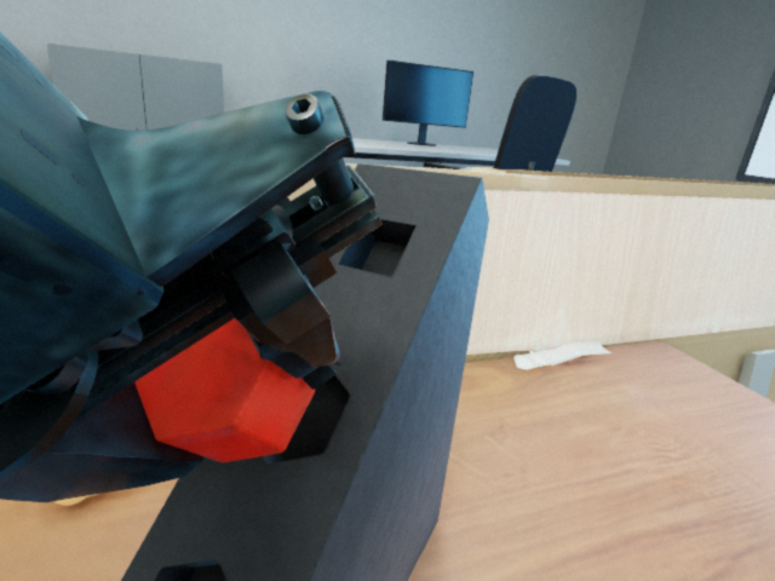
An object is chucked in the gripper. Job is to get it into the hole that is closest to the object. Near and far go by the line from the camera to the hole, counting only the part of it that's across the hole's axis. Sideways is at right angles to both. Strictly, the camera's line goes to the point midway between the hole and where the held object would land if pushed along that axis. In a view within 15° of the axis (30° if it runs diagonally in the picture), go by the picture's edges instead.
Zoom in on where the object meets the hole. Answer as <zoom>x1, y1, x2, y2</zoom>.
<zoom>130, 281, 430, 581</zoom>
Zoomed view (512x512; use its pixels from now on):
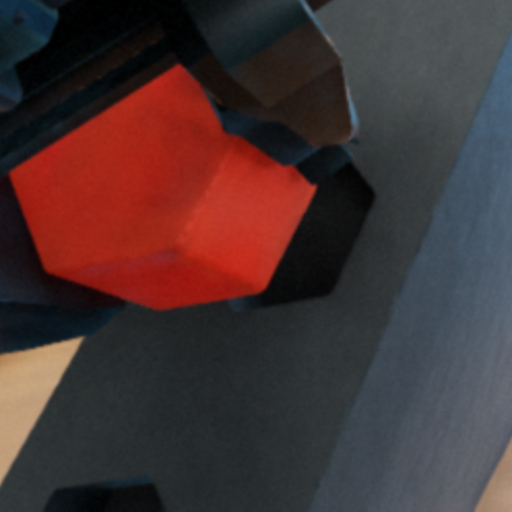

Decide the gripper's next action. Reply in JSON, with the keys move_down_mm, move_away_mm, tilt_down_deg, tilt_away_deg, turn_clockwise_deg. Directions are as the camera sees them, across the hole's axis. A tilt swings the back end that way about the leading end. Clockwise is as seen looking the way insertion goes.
{"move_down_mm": -4.2, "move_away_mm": -1.1, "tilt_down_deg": 2, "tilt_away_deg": 3, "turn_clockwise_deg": 0}

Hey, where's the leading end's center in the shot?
(215, 205)

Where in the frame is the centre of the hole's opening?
(283, 214)

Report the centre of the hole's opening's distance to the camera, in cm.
14.8 cm

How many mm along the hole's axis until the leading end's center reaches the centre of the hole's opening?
17.2 mm

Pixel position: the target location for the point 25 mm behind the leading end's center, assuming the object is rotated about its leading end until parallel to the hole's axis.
(119, 151)

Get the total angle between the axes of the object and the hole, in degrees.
4°
